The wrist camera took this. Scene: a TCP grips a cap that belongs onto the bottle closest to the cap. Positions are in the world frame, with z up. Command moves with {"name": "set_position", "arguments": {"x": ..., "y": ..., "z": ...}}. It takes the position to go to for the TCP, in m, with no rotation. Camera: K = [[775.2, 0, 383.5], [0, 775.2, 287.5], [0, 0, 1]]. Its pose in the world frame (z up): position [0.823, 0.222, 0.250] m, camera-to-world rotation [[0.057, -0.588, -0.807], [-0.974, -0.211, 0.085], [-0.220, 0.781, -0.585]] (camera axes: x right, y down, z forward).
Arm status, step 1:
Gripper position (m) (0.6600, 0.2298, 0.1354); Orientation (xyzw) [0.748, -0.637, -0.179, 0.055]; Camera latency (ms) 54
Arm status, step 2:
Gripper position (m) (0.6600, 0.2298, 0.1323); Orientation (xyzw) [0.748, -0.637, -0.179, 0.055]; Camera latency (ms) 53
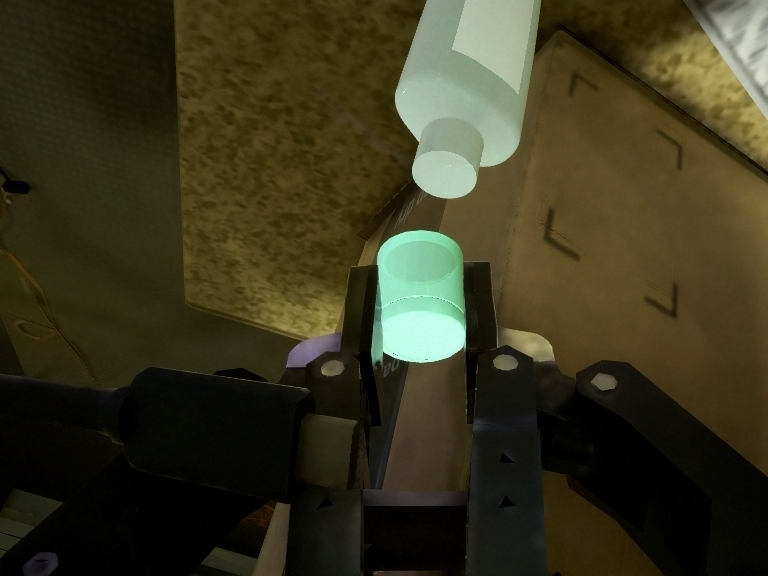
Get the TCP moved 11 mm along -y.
{"name": "set_position", "arguments": {"x": 0.6600, "y": 0.2188, "z": 0.1323}}

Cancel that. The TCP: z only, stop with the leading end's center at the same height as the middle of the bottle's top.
{"name": "set_position", "arguments": {"x": 0.6600, "y": 0.2298, "z": 0.1116}}

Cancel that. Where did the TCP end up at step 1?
(0.6600, 0.2298, 0.1354)

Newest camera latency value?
53 ms
